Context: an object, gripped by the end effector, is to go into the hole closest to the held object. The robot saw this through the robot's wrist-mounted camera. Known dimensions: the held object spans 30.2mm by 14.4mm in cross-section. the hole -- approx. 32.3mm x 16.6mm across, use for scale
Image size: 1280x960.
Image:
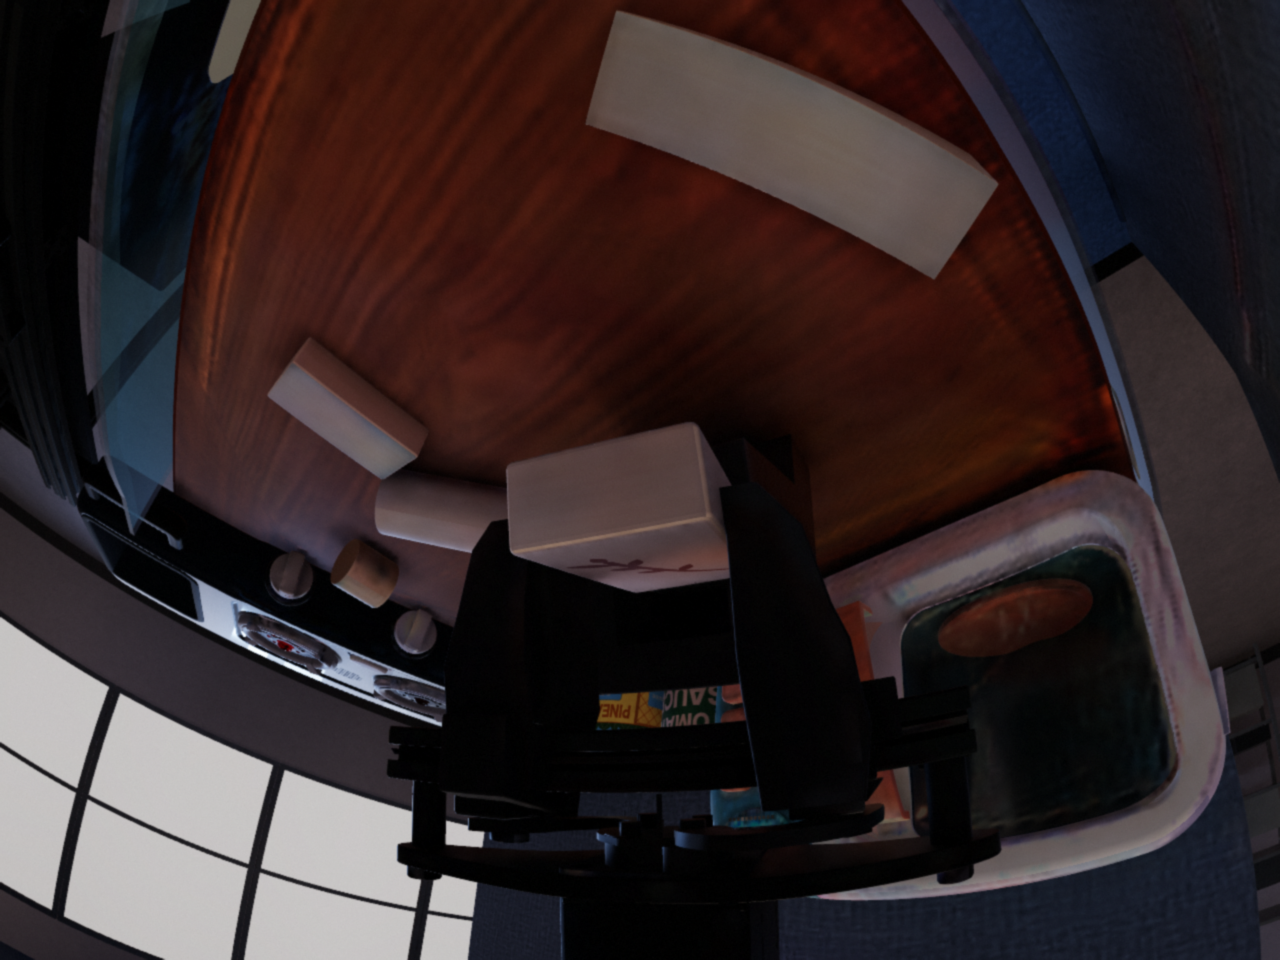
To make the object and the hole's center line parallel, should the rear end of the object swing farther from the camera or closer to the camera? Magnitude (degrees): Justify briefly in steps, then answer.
Leading end at (690, 554)
50 mm back along its center line: (621, 505)
If it were straight, that would be at (557, 509)
The difference has a component of 56.0 px closer to the camera
At about 4.94 px/mm, that's 56.0 / 4.94 = 11.3 mm
Its rear end leans asin(11.3 / 50) = 13° that way, so its leading end points farther from the camera
Answer: Farther, 13 deg

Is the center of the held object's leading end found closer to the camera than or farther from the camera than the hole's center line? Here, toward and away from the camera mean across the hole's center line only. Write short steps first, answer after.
Leading end at (690, 554), hole at (668, 607)
Gap along the axis ≈ 6.7 mm
Pushed straight in, it lands at (702, 558)
Its miss has a component of 22.0 px closer to the camera
Scale that way ≈ 3.58 px/mm
Offset = 22.0 / 3.58 = 6.1 mm
Answer: Closer

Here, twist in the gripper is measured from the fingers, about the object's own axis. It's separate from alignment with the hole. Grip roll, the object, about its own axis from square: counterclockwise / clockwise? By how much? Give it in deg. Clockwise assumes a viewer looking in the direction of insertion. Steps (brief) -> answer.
Across its leading end, its midline runs from (686, 525) to (694, 584)
Square in the fingers, that would run from (687, 525) to (693, 584)
So it's rolled about 1° counterclockwise
Answer: Counterclockwise, 1 deg

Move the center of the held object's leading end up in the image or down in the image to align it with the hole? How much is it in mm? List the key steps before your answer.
Leading end at (690, 554), hole at (668, 607)
Gap along the axis ≈ 6.7 mm
Pushed straight in, it lands at (702, 558)
Its miss has a component of 55.4 px up in the image
Scale that way ≈ 4.01 px/mm
Offset = 55.4 / 4.01 = 13.8 mm
Answer: Down, 13.8 mm

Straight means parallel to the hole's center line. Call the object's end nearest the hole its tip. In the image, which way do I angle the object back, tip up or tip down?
Tip up

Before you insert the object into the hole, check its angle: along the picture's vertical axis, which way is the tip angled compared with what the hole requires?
Down
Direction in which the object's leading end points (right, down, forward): [0.30, 0.27, 0.91]
